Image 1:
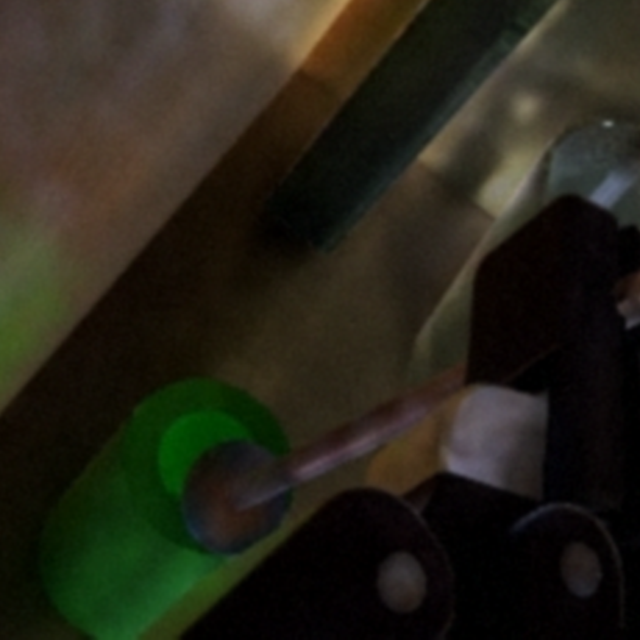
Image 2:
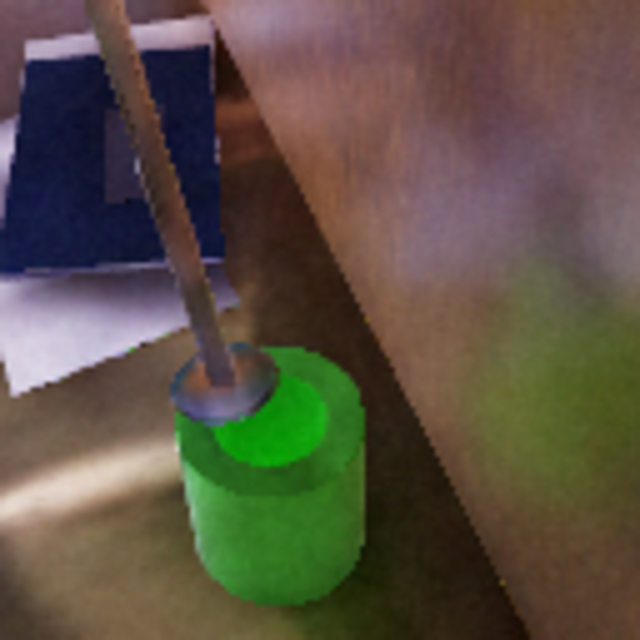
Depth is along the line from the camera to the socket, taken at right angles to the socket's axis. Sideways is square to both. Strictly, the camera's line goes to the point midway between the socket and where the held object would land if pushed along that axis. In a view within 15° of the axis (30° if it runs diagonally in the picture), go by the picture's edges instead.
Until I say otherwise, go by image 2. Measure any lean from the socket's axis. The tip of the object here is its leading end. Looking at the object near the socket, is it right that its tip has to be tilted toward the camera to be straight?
No
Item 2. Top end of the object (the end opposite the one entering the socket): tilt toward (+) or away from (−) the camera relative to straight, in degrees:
-11°
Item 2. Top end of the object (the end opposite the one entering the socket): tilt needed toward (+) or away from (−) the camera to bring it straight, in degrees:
11°
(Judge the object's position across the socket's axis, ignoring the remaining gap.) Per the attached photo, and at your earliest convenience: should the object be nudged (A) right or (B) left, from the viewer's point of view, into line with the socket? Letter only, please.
A
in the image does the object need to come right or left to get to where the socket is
right
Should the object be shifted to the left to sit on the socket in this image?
No
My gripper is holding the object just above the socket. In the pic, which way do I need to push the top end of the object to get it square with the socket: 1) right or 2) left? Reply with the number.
1
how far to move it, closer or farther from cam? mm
closer, 4.5 mm
